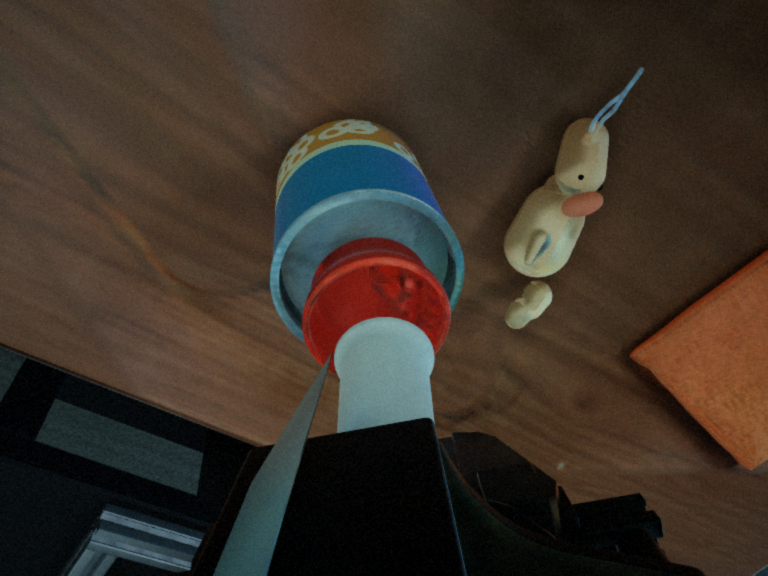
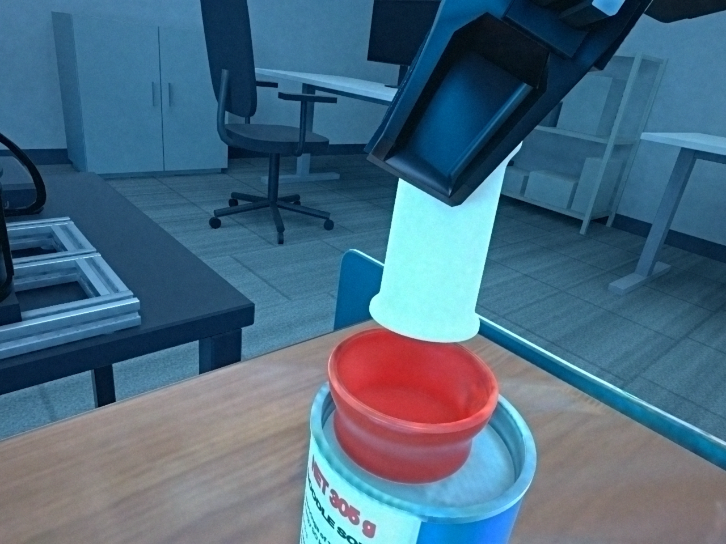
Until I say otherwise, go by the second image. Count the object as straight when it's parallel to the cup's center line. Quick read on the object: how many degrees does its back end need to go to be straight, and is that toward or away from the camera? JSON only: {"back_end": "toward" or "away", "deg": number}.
{"back_end": "toward", "deg": 6.3}
